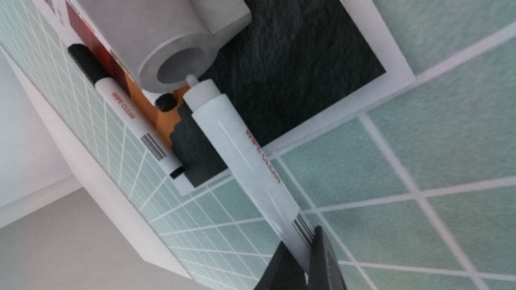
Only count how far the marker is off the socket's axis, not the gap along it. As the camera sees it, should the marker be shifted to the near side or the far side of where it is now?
the near side

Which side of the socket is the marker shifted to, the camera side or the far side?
The far side, 3.4 mm.

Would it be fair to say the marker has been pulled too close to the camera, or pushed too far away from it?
pushed

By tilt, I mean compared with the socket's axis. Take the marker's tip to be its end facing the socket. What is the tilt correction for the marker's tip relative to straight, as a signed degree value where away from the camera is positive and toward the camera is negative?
+7°

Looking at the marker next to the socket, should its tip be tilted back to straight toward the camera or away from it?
Its tip should be tilted back away from the camera.

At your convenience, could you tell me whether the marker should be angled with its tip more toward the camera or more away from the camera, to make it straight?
Away
